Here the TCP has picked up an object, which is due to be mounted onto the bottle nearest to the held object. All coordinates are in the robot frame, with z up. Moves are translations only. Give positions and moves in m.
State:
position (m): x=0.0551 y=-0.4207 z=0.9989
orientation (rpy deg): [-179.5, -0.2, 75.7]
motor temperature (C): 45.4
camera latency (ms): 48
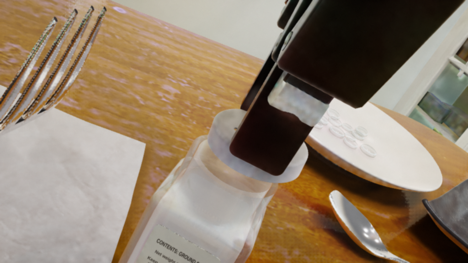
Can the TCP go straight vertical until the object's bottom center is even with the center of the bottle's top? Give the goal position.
x=0.0551 y=-0.4207 z=0.9960

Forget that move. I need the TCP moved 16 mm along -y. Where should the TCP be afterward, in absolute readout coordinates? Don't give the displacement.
x=0.0551 y=-0.4367 z=0.9989
